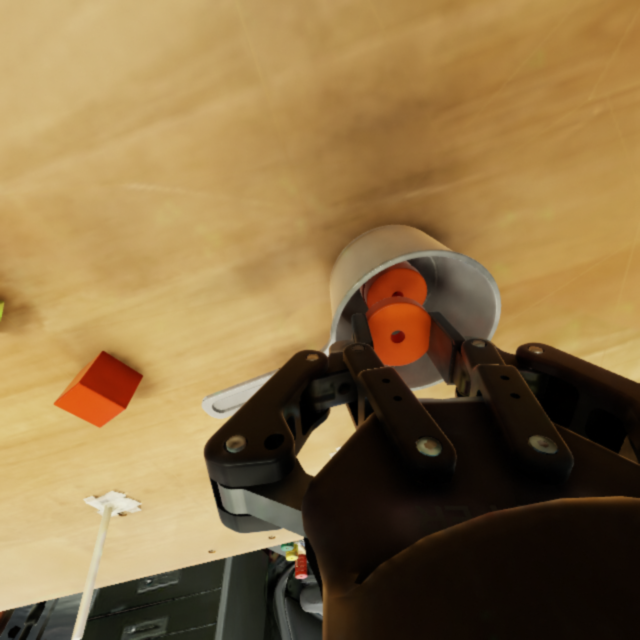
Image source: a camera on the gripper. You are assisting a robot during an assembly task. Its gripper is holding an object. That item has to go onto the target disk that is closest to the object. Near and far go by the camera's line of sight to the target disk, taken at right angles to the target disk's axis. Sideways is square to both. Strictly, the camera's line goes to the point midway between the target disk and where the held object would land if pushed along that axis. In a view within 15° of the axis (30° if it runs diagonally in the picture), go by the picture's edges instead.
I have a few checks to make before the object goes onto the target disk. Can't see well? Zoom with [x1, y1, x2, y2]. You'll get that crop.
[310, 240, 460, 390]
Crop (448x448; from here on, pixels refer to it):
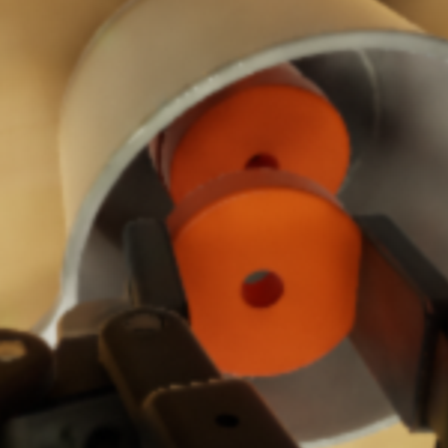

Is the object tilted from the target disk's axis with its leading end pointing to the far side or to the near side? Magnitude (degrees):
11° to the far side

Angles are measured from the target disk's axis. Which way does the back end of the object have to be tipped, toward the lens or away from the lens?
Away from the lens

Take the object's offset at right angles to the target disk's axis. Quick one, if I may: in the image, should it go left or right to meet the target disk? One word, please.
right

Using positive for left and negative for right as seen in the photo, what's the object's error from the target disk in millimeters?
+10 mm
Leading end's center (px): (252,262)
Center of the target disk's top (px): (260,170)
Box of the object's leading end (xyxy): [151, 166, 355, 350]
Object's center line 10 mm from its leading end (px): (264,287)
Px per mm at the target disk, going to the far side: 4.1
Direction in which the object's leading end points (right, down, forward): [0.01, -0.41, 0.91]
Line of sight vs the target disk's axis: 35°
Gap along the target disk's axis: 25 mm
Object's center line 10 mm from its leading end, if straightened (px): (268,295)
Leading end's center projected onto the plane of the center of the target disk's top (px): (217,192)
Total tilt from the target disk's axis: 11°
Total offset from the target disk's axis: 10 mm
